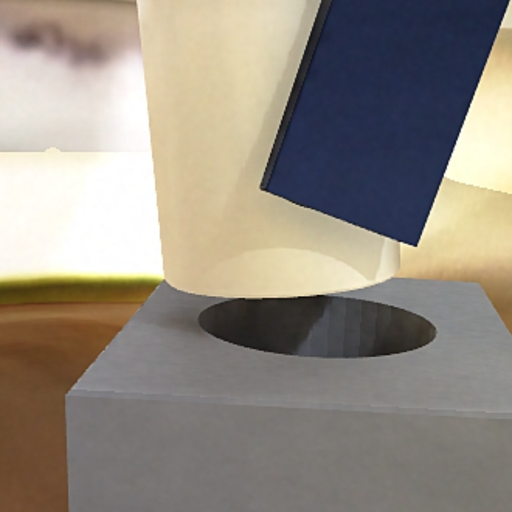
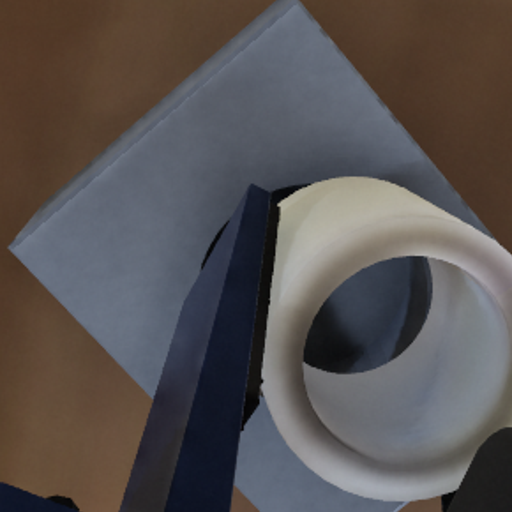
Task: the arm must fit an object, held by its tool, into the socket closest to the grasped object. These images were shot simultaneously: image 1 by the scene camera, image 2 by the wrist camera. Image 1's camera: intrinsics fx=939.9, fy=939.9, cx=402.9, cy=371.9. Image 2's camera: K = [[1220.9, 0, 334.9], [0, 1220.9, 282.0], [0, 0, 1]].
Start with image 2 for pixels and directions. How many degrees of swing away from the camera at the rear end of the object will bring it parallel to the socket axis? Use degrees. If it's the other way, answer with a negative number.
1
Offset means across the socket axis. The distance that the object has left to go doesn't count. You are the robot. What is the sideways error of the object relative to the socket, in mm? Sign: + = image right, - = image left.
+7 mm
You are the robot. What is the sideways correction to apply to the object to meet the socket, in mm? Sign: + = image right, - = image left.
-7 mm
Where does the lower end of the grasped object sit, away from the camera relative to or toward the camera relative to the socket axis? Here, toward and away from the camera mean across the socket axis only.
toward
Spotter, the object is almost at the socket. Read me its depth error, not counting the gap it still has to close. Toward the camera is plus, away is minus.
+1 mm
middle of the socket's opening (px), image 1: (318, 322)
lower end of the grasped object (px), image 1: (283, 274)
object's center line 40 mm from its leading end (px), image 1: (269, 39)
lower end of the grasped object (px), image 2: (350, 292)
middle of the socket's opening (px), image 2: (313, 297)
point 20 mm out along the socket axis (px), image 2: (320, 328)
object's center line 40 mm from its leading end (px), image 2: (399, 348)
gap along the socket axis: 8 mm
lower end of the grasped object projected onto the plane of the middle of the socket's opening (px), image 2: (346, 280)
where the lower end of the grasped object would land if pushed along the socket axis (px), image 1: (282, 318)
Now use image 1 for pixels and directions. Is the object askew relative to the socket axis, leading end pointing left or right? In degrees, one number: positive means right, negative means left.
6
